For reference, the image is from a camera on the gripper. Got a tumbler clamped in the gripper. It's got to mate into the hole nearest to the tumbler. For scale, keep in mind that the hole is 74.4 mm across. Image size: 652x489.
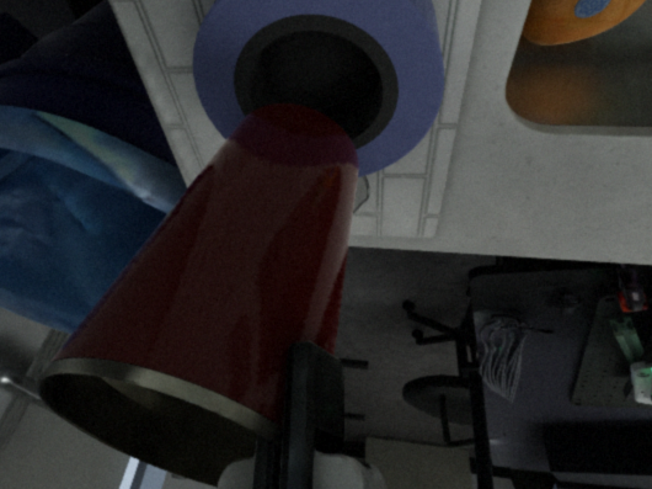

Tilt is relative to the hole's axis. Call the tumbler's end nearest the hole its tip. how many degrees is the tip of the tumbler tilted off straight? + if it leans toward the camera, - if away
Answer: -4°
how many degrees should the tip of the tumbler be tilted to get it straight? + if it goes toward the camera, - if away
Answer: +4°
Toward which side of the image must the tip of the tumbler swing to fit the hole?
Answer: Left
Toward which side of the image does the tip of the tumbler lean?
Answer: Right
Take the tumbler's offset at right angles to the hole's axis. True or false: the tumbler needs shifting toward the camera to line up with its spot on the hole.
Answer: True
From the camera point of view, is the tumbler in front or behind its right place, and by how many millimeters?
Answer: Behind, 20.5 mm
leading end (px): (295, 159)
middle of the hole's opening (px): (314, 95)
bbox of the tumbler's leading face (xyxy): [234, 102, 358, 206]
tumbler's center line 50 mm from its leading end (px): (266, 225)
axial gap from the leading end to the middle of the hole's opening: 31.2 mm
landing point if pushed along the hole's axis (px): (303, 122)
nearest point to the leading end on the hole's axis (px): (307, 131)
